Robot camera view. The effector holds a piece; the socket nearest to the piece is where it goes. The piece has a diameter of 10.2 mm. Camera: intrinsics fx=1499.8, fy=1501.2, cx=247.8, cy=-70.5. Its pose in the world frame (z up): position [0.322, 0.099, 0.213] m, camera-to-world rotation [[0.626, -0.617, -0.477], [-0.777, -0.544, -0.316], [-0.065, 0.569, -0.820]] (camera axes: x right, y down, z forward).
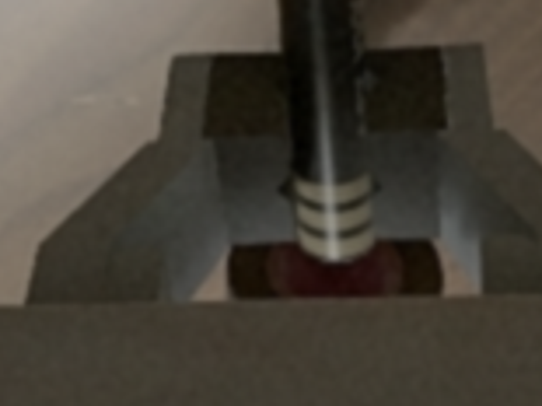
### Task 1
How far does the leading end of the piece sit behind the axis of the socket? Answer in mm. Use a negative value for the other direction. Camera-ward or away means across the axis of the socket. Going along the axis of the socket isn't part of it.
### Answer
-3.6

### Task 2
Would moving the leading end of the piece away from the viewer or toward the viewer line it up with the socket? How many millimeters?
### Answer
3.6 mm away

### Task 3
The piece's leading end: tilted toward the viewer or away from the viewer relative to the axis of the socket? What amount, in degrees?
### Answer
10 deg toward

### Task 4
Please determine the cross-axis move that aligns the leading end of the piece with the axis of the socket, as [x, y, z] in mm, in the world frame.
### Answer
[-0.1, 0.2, -3.6]

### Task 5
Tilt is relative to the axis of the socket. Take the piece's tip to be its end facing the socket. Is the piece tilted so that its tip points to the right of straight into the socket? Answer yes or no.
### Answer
yes

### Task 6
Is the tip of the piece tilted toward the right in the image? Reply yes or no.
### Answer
yes

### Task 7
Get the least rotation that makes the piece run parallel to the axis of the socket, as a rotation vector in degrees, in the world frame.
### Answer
[6, -8, -7]

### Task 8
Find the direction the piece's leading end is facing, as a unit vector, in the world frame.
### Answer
[-0.70, -0.69, 0.17]
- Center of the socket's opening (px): [334, 267]
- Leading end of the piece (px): [338, 245]
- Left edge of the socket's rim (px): [279, 262]
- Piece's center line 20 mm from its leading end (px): [328, 113]
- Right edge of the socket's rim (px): [390, 271]
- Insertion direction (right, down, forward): [-0.01, 0.82, 0.57]
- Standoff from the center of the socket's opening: 7.9 mm
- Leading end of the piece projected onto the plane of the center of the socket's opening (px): [336, 287]
